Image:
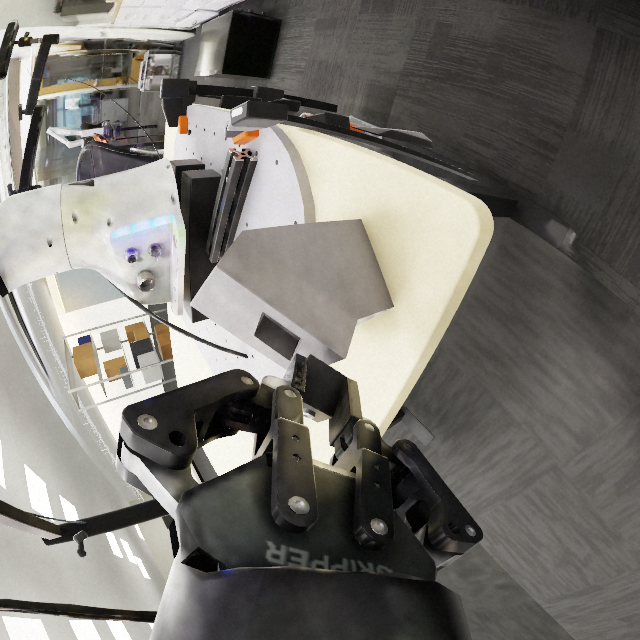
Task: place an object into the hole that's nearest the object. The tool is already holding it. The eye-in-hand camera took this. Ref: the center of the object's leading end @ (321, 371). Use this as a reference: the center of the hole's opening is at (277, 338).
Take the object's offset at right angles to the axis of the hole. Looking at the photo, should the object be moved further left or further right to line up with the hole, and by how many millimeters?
Further left, 30.9 mm
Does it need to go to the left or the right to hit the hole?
left
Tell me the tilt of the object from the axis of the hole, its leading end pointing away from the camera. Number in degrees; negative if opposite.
-6
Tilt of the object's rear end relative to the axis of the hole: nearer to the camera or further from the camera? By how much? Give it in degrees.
6° further
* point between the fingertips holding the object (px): (318, 381)
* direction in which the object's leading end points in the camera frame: [0.32, -0.80, 0.50]
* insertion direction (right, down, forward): [0.29, -0.76, 0.59]
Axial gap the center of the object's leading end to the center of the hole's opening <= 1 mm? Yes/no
no
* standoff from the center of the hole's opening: 11.1 mm
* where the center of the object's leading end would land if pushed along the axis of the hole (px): (327, 355)
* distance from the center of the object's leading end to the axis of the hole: 31.1 mm
